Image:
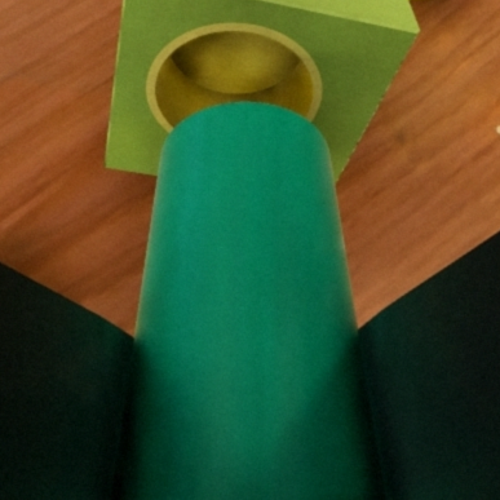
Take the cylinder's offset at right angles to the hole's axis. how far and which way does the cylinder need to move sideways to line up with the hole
2 mm left

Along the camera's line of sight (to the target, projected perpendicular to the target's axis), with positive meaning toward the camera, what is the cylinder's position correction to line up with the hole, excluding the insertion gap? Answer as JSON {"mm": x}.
{"mm": 2}

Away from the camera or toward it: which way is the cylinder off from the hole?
away
